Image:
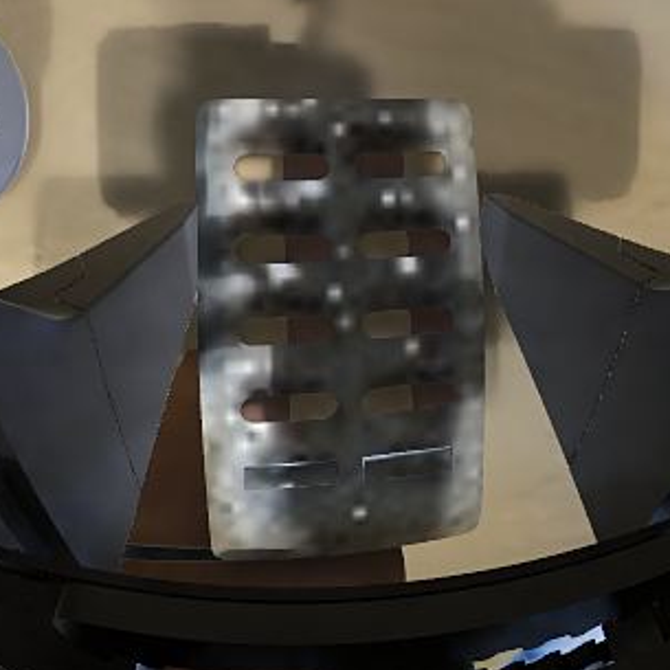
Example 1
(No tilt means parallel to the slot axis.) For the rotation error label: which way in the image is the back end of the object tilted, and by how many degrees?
Right, 2.8°

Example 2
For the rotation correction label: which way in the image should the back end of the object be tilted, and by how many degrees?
Left, 2.8°

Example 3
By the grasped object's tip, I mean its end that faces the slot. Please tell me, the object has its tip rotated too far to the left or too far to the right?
Too far to the left.

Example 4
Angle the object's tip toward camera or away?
away

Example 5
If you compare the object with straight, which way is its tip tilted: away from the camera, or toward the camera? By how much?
Toward the camera, 17.6 degrees

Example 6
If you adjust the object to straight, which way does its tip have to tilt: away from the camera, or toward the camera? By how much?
Away from the camera, 17.6 degrees

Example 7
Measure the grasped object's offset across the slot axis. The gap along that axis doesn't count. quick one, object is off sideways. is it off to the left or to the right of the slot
to the right
